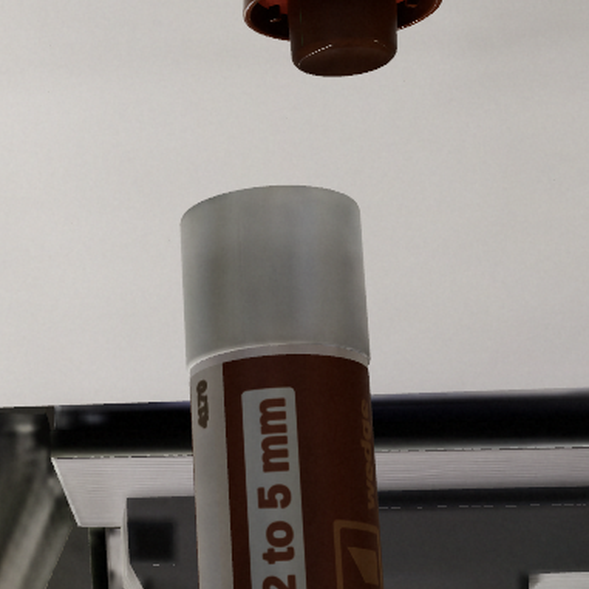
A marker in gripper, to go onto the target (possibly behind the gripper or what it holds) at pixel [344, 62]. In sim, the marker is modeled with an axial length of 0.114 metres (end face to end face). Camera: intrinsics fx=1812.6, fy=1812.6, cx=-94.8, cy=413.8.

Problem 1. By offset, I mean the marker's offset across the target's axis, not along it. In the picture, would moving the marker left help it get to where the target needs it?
No
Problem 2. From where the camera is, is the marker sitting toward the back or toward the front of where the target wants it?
back
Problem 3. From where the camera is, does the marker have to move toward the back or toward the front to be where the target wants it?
front
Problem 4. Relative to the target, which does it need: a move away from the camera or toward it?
toward
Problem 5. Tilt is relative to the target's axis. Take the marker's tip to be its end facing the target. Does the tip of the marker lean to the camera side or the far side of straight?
It leans to the far side, by 5.2°.
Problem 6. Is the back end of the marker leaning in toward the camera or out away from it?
toward
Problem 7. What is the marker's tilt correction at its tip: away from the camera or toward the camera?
The tip needs 5.2° toward the camera.
